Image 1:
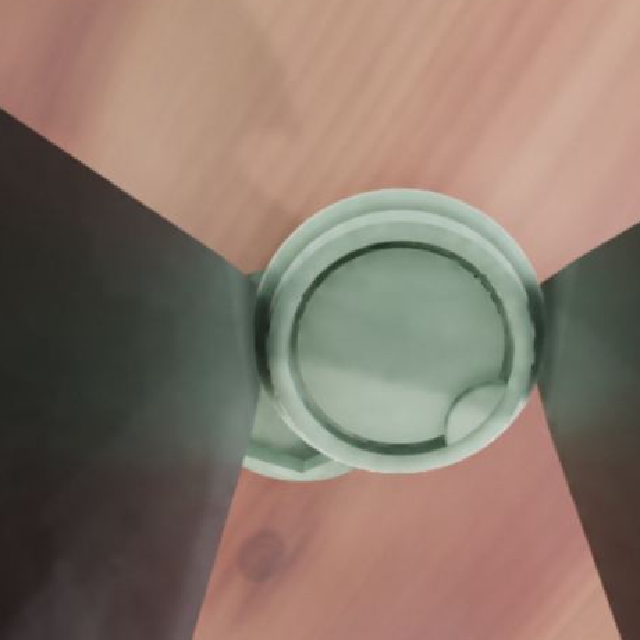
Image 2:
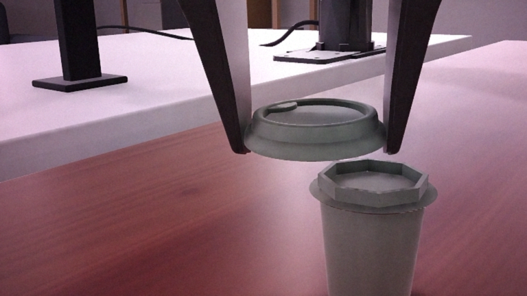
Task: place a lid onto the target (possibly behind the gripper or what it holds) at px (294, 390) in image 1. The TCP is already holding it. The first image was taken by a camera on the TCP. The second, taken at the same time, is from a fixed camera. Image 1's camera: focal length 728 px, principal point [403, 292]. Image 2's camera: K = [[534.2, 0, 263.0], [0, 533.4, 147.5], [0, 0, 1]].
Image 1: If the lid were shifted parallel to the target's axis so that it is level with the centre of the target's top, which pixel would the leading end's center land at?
[399, 300]

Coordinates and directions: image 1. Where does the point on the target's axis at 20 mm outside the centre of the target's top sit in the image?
[271, 457]

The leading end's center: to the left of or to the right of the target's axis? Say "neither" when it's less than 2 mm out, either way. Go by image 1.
Right

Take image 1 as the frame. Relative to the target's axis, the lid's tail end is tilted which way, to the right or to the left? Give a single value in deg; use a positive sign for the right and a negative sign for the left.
1

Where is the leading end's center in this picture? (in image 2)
[314, 138]

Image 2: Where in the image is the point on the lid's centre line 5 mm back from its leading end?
[314, 119]

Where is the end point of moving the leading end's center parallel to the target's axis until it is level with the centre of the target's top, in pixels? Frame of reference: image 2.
[314, 189]

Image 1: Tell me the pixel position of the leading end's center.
[399, 333]

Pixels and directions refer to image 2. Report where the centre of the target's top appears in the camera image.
[372, 174]

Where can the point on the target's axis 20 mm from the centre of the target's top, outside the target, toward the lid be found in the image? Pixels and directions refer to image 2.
[374, 104]

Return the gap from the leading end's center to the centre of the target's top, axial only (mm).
13.9

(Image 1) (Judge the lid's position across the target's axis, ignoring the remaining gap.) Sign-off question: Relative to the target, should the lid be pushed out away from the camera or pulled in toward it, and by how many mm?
Out away from the camera, 16.5 mm

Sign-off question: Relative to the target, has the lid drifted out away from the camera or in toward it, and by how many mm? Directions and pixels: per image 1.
In toward the camera, 16.5 mm

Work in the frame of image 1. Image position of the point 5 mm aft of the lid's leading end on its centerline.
[400, 347]

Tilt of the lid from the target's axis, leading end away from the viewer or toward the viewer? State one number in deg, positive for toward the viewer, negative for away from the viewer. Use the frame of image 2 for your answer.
-1

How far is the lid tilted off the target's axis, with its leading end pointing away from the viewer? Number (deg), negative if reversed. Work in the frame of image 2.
1

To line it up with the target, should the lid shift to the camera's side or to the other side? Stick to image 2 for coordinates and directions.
the other side
